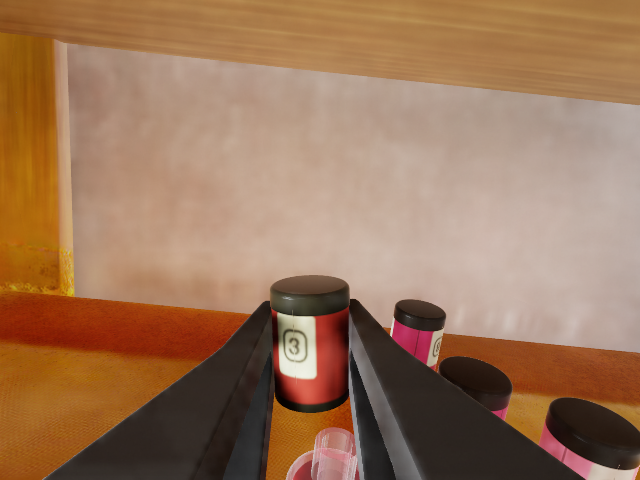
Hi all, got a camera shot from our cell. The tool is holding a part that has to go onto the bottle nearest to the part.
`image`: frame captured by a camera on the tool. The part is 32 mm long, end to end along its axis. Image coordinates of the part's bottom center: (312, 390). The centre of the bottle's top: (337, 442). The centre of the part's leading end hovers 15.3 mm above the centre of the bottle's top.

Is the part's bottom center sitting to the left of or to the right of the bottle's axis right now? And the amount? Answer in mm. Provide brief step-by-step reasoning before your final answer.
Bottom at (312, 390), bottle at (337, 442)
Gap along the axis ≈ 15.3 mm
Pushed straight on, it lands at (306, 436)
Its miss has a component of 31.2 px to the left
Scale that way ≈ 3.4 px/mm
Offset = 31.2 / 3.4 = 9.2 mm
Final answer: 9.2 mm left
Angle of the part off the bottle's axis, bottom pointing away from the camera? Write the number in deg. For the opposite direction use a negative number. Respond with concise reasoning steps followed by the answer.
Bottom at (312, 390)
30 mm back along its center line: (309, 290)
If it were straight, that would be at (324, 293)
The difference has a component of 2.4 px further from the camera
At about 1.33 px/mm, that's 2.4 / 1.33 = 1.8 mm
Its upper end leans asin(1.8 / 30) = 3° that way, so its bottom points nearer to the camera
Final answer: -3
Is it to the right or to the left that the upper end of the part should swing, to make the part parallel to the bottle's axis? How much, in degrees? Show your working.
Bottom at (312, 390)
30 mm back along its center line: (309, 290)
If it were straight, that would be at (324, 293)
The difference has a component of 15.7 px to the left
At about 3.65 px/mm, that's 15.7 / 3.65 = 4.3 mm
Its upper end leans asin(4.3 / 30) = 8° that way, so its bottom points to the right
Final answer: 8 deg right
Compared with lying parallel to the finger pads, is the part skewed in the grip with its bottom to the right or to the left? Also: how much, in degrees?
0 deg
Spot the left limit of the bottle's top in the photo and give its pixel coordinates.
(315, 438)
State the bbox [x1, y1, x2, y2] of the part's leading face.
[274, 372, 350, 413]
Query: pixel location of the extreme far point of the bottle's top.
(338, 427)
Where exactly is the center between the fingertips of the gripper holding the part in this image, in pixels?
(310, 316)
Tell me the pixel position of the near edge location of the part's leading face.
(307, 413)
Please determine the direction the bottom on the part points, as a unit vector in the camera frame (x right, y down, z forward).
[0.02, 0.99, 0.16]
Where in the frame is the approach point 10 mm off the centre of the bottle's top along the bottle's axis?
(341, 413)
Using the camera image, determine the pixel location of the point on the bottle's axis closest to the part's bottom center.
(344, 397)
